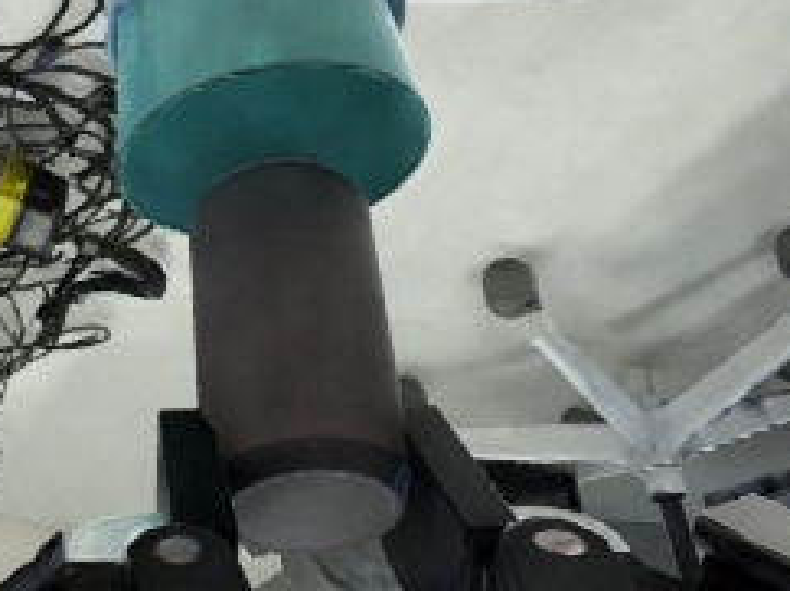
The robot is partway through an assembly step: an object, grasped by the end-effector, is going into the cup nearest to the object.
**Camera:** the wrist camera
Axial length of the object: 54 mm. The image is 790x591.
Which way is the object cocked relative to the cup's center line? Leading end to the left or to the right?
Right

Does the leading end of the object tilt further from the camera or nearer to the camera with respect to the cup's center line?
Further

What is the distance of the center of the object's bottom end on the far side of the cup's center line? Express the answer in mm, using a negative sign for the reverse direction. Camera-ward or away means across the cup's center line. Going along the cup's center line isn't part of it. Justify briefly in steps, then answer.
Leading end at [276, 207], cup at [272, 160]
Gap along the axis ≈ 4.4 mm
Pushed straight in, it lands at [273, 183]
Its miss has a component of 22.8 px further from the camera
Scale that way ≈ 3.57 px/mm
Offset = 22.8 / 3.57 = 6.4 mm
So: 6.4

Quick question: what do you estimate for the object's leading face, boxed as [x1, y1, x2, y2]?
[197, 150, 357, 258]

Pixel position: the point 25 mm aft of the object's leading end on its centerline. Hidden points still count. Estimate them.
[290, 336]

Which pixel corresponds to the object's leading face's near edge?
[268, 151]

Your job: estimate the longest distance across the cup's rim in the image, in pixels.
301

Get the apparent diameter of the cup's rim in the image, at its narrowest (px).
167

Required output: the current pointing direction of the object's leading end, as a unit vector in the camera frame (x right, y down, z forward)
[0.00, -0.80, 0.60]

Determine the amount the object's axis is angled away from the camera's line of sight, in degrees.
48

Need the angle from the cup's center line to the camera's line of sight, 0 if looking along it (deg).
56

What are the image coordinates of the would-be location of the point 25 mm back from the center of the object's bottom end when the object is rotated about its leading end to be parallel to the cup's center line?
[300, 350]

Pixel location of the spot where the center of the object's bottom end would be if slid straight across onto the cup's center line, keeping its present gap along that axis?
[276, 184]

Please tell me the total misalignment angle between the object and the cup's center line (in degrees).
10
